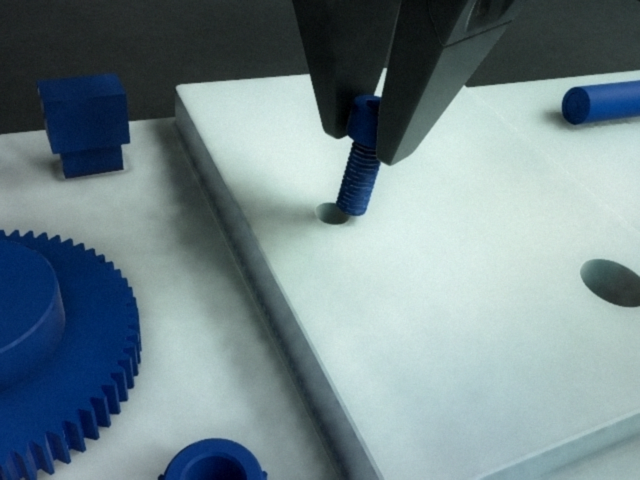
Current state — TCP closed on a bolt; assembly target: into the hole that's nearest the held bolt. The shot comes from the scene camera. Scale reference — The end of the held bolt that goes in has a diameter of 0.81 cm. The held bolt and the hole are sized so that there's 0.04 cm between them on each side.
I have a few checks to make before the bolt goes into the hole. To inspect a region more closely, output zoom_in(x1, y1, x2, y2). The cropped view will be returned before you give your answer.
zoom_in(250, 70, 430, 250)
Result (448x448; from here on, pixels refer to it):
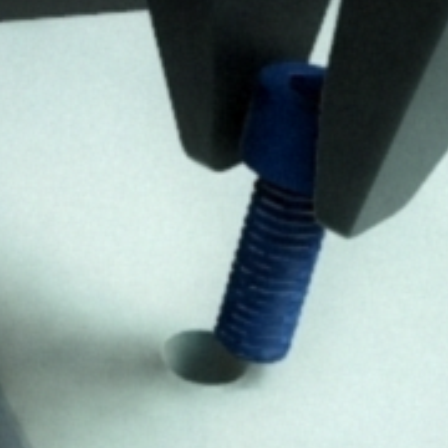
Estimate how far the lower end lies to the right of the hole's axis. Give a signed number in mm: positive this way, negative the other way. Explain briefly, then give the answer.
Lower end at (250,342), hole at (205,356)
Gap along the axis ≈ 2.9 mm
Pushed straight in, it lands at (246,364)
Its miss has a component of 41.8 px to the right
Scale that way ≈ 9.55 px/mm
Offset = 41.8 / 9.55 = 4.4 mm
Answer: 4.4
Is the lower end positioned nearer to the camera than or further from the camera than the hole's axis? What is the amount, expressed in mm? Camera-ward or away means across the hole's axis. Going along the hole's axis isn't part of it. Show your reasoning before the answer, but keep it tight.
Lower end at (250,342), hole at (205,356)
Gap along the axis ≈ 2.9 mm
Pushed straight in, it lands at (246,364)
Its miss has a component of 0.5 px nearer to the camera
Scale that way ≈ 5.89 px/mm
Offset = 0.5 / 5.89 = 0.1 mm
Answer: 0.1 mm nearer
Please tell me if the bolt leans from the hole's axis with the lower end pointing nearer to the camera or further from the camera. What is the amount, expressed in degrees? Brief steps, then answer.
If it were straight, the bolt would be seen about 53° from end-on
It's seen about 60° from end-on
Its rear end leans 60 - 53 = 7° further from the camera, so its lower end points nearer to the camera
Answer: 7° nearer
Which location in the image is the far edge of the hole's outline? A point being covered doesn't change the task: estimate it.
(210,330)
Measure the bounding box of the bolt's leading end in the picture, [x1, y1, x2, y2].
[212, 321, 288, 365]
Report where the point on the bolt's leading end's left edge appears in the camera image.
(212,333)
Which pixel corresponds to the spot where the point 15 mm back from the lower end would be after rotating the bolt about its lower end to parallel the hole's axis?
(276,222)
